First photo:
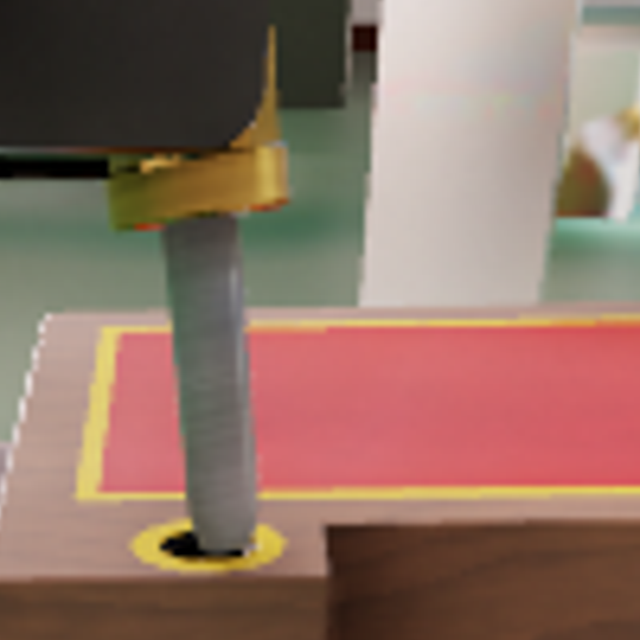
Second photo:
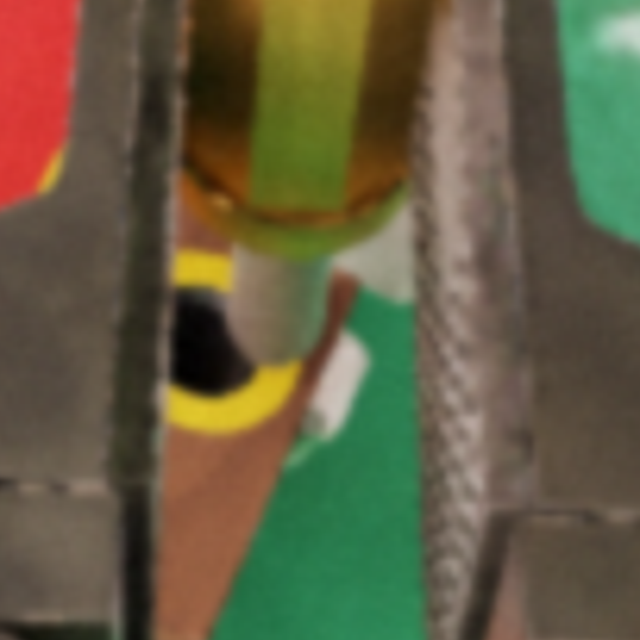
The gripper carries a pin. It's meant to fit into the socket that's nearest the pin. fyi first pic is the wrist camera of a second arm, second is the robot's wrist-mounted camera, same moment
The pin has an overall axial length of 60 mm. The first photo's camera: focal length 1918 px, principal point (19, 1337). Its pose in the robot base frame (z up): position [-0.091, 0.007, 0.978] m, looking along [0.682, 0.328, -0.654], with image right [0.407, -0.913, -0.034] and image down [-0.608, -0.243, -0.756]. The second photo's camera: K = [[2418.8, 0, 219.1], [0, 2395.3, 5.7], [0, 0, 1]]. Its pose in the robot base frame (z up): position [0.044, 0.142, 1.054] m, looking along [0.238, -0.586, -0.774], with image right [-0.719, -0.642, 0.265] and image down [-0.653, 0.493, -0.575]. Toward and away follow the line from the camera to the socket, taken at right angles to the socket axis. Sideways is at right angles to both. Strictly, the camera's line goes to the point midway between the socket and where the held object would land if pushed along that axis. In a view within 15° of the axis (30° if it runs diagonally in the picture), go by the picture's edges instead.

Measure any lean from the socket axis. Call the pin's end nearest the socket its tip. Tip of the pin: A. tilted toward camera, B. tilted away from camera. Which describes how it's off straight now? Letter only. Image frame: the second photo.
B
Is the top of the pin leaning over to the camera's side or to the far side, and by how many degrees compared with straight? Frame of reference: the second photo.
To the camera's side, 8 degrees.
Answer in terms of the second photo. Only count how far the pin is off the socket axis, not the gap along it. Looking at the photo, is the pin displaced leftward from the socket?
No
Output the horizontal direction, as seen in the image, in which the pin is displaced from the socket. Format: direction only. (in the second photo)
right
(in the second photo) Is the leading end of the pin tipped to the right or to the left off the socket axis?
right
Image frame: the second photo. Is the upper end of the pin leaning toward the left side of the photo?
Yes
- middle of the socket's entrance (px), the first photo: (207, 544)
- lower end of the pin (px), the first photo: (227, 549)
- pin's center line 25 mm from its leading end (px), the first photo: (197, 204)
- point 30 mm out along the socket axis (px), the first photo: (220, 134)
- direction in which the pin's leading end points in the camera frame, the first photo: [0.14, 0.87, 0.47]
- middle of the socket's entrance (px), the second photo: (202, 339)
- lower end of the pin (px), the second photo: (272, 342)
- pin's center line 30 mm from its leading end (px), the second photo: (299, 95)
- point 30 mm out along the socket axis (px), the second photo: (345, 85)
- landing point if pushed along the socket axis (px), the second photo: (268, 349)
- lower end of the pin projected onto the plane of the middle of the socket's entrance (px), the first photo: (227, 561)
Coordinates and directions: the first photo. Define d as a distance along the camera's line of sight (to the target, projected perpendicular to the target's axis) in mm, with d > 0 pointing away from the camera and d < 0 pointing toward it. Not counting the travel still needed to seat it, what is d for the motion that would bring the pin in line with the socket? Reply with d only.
4.1
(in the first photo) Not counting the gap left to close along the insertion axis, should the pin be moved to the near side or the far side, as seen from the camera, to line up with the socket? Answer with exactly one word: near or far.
far
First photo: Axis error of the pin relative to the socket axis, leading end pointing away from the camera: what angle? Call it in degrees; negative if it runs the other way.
-12
